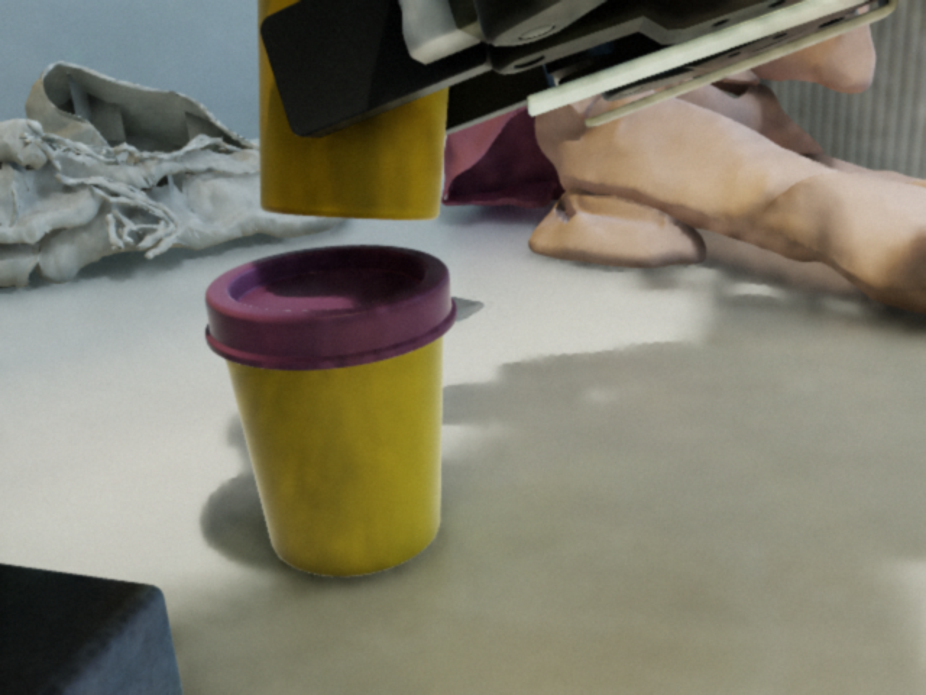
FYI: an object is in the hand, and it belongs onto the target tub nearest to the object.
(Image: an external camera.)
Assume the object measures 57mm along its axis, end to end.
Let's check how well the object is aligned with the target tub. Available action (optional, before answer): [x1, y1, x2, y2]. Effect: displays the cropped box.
[110, 0, 600, 490]
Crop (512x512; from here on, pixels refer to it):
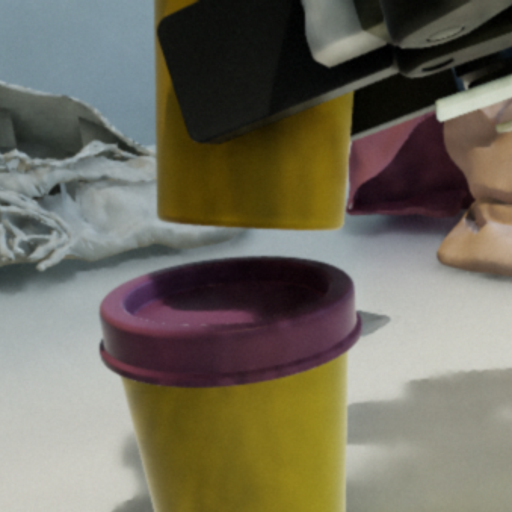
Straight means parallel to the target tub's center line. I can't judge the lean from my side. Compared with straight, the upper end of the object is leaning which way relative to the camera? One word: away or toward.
away
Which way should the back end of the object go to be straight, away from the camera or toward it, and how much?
Toward the camera, 12 degrees.
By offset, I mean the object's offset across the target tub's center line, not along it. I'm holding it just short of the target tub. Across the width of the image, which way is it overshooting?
To the right.
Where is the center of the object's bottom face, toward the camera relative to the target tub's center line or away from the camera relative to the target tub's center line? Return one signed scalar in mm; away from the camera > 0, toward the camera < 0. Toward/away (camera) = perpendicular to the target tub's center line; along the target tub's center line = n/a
13.3
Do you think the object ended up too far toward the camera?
No
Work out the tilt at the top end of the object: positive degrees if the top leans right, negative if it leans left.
+8°
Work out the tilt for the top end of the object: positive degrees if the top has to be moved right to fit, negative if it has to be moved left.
-8°
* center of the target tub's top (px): (227, 289)
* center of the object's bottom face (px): (251, 225)
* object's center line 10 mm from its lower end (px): (252, 173)
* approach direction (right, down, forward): [0.06, 0.93, 0.37]
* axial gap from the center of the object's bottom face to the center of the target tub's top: 8.3 mm
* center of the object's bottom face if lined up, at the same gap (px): (222, 245)
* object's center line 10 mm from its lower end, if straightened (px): (245, 174)
